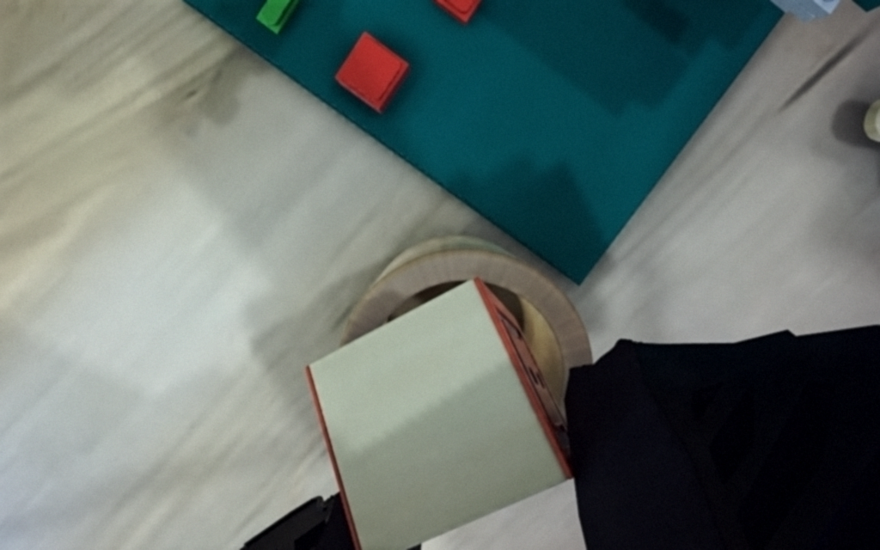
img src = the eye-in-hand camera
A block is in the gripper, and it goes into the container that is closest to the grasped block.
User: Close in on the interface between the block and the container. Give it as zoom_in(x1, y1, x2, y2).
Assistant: zoom_in(310, 150, 710, 550)
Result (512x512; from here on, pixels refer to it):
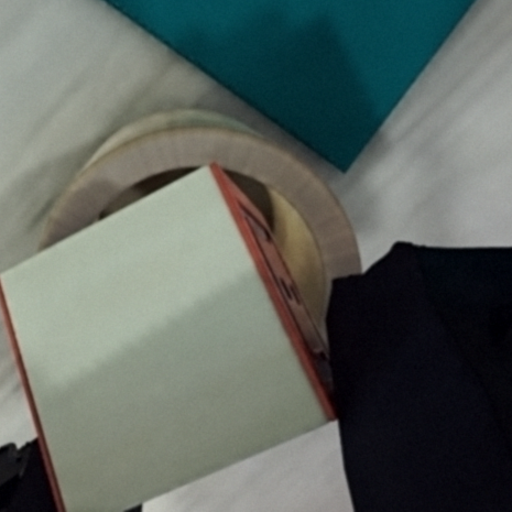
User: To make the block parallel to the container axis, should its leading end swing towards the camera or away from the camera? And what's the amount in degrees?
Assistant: 29° towards
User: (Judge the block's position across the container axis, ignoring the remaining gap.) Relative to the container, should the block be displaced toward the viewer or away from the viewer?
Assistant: Toward the viewer
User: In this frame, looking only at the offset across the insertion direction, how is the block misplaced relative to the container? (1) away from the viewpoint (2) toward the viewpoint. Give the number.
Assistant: 1
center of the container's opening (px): x=198, y=292
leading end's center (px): x=213, y=344
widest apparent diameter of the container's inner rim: 254 px
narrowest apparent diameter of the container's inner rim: 242 px
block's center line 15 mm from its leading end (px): x=182, y=341
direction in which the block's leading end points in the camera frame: [0.33, 0.29, 0.90]
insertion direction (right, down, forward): [-0.01, -0.13, 0.99]
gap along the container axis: 16.7 mm
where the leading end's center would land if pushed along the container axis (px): x=204, y=303
